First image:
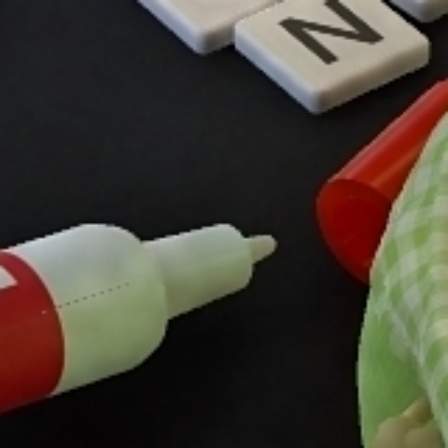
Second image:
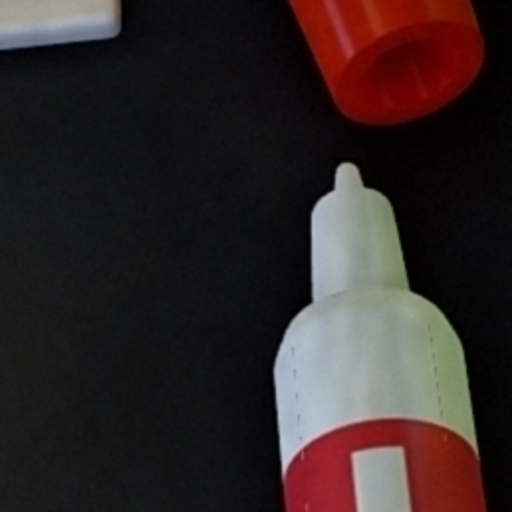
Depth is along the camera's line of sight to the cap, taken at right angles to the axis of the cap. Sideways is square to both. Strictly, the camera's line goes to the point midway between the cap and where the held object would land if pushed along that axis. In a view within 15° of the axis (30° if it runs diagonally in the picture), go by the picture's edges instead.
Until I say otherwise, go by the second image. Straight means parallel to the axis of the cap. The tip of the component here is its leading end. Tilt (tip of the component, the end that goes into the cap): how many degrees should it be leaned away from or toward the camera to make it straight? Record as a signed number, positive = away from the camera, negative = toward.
-13°
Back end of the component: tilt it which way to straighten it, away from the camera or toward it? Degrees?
Away from the camera, 13°
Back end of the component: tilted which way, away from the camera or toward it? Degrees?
Toward the camera, 13°
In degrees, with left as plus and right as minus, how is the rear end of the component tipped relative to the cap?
+10°
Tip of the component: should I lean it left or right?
Left.
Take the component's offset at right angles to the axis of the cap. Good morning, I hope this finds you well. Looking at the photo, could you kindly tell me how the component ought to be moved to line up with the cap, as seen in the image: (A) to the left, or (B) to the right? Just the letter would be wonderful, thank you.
B
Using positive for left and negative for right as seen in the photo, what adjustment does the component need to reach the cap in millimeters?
-9.3 mm
